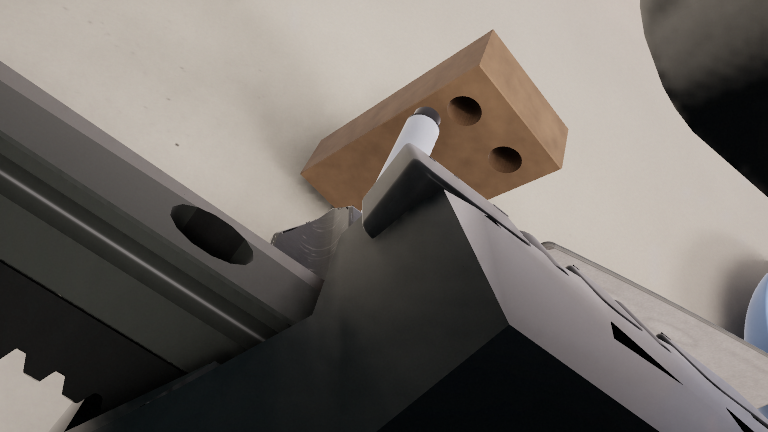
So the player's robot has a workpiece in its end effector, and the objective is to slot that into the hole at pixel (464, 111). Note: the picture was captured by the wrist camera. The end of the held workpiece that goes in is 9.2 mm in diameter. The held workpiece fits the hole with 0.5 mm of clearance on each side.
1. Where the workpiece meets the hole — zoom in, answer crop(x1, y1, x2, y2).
crop(380, 20, 540, 180)
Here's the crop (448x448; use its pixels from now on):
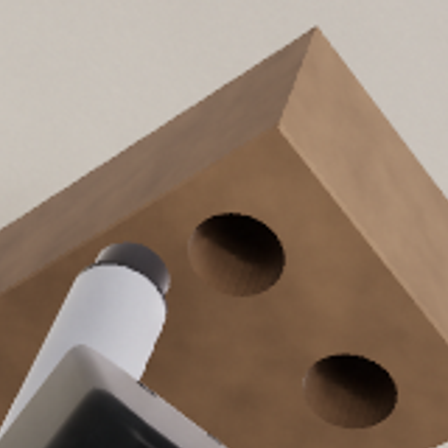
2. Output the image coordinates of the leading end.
(133, 271)
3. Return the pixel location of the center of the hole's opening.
(236, 255)
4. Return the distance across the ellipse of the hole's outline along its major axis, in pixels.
98
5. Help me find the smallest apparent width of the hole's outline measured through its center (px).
81
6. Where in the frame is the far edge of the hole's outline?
(219, 292)
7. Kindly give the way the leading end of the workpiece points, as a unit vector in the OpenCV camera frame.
[0.31, -0.68, 0.67]
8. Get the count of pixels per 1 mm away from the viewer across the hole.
8.0
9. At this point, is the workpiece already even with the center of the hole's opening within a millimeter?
No
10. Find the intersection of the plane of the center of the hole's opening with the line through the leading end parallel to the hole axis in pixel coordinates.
(171, 186)
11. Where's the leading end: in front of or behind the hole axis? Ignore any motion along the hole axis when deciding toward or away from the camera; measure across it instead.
In front
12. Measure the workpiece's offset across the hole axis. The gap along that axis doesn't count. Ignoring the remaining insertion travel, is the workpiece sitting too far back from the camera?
No.
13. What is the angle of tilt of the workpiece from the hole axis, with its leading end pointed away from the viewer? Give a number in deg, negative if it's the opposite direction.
0
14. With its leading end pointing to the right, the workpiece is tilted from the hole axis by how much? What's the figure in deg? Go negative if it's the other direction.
1
